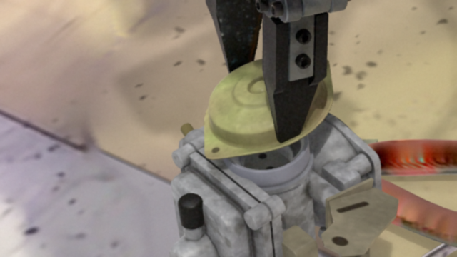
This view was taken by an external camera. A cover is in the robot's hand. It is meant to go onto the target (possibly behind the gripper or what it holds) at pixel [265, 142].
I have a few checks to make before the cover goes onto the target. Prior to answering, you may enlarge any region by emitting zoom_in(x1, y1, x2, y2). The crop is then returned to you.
zoom_in(180, 20, 380, 220)
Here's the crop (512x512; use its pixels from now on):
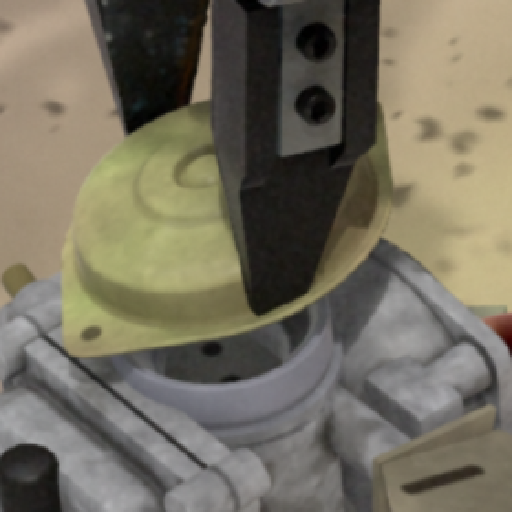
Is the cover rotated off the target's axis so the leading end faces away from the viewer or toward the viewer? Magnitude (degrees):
Toward, 1 deg
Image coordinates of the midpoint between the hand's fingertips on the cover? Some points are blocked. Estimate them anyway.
[213, 240]
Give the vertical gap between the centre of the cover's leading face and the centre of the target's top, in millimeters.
9.5 mm
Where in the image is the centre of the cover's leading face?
[226, 225]
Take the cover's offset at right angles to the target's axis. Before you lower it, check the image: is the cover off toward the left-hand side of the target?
No
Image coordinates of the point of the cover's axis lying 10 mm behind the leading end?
[208, 176]
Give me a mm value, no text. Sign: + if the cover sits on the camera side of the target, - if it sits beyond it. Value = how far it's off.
-9.3
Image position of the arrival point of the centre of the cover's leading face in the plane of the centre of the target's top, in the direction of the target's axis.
[231, 273]
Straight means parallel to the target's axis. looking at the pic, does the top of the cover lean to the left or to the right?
left
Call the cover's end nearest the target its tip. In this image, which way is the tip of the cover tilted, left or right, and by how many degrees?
Right, 11 degrees
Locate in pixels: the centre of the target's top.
[217, 314]
